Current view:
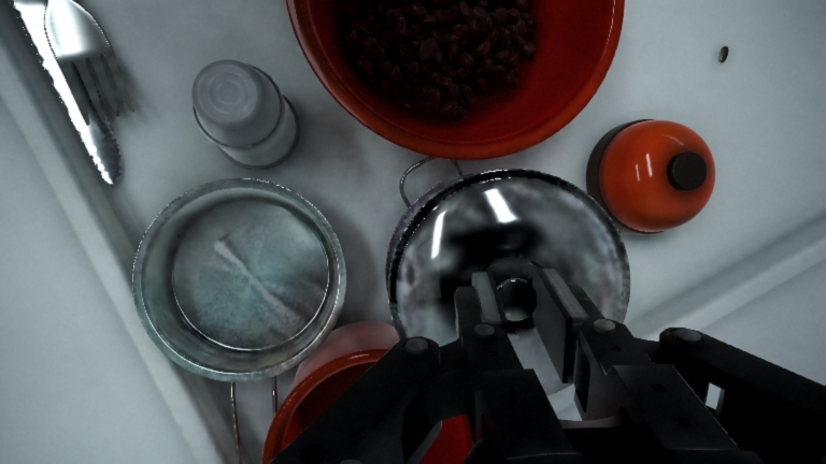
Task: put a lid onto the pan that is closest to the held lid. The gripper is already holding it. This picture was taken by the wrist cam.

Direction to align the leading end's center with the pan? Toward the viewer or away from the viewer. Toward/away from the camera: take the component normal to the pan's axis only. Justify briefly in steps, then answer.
Leading end at (508, 290), pan at (482, 270)
Gap along the axis ≈ 61.6 mm
Pushed straight on, it lands at (463, 272)
Its miss has a component of 16.6 px toward the viewer
Scale that way ≈ 1.9 px/mm
Offset = 16.6 / 1.9 = 8.7 mm
=> Away
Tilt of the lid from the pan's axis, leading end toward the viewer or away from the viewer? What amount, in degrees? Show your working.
Leading end at (508, 290)
10 mm back along its center line: (514, 297)
If it were straight, that would be at (519, 294)
The difference has a component of 2.9 px toward the viewer
At about 2.67 px/mm, that's 2.9 / 2.67 = 1.1 mm
Its tail end leans asin(1.1 / 10) = 6° that way, so its leading end points away from the viewer
=> Away, 6°
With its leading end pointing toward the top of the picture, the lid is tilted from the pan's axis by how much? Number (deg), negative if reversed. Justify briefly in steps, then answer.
Leading end at (508, 290)
10 mm back along its center line: (514, 297)
If it were straight, that would be at (519, 294)
The difference has a component of 5.0 px toward the bottom of the picture
At about 2.83 px/mm, that's 5.0 / 2.83 = 1.8 mm
Its tail end leans asin(1.8 / 10) = 10° that way, so its leading end points toward the top of the picture
=> 10
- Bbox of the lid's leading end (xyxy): [388, 168, 629, 402]
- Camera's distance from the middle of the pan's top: 24.0 cm
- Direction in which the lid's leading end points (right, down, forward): [0.00, -0.15, 0.99]
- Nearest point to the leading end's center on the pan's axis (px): (532, 287)
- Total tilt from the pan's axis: 12°
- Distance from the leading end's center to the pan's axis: 9.6 mm
